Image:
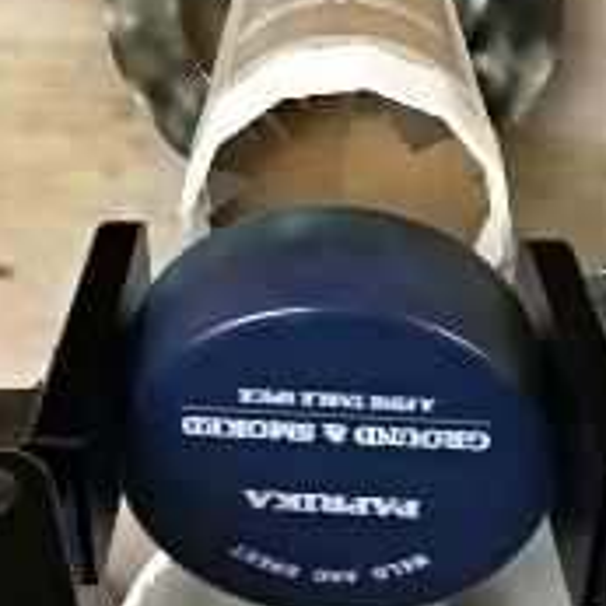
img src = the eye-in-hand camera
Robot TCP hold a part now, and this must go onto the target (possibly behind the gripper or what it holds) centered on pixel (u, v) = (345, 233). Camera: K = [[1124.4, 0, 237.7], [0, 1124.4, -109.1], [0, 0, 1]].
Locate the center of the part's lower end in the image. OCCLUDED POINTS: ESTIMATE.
(331, 367)

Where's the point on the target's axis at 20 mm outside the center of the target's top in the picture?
(348, 322)

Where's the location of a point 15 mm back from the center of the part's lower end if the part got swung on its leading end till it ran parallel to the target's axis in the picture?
(332, 452)

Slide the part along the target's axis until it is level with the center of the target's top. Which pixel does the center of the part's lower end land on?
(330, 302)

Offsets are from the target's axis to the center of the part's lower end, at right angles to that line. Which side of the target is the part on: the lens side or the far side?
the far side

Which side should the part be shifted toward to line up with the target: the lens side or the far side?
the lens side

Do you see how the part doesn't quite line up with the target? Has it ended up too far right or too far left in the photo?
It's ended up too far left.

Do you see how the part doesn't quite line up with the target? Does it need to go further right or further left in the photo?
It needs to go further right.

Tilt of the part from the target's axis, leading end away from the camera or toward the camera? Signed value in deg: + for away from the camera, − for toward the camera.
-10

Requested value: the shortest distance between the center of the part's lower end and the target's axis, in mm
10.9 mm
